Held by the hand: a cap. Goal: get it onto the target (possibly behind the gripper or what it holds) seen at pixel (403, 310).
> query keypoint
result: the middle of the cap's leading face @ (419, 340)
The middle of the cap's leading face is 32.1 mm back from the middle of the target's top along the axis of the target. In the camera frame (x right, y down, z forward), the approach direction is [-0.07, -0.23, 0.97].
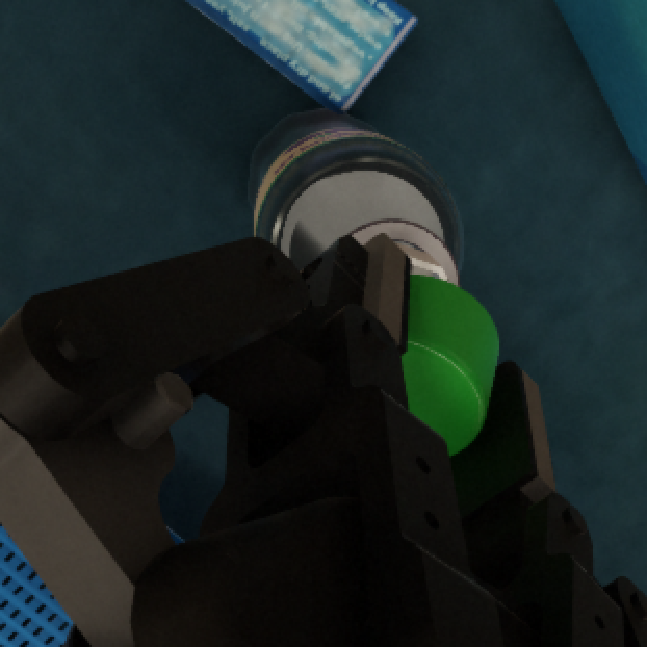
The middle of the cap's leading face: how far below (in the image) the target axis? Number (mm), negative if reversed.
-2

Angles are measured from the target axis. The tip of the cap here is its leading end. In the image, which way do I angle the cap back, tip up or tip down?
Tip down

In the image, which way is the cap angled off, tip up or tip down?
Tip up

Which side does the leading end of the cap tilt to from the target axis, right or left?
right

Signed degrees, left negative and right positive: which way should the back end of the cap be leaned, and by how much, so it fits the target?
+19.2°
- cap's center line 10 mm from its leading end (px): (409, 373)
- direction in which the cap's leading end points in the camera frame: [0.26, -0.57, 0.78]
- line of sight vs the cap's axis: 39.7 degrees
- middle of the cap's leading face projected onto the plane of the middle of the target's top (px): (394, 300)
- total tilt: 30.1 degrees
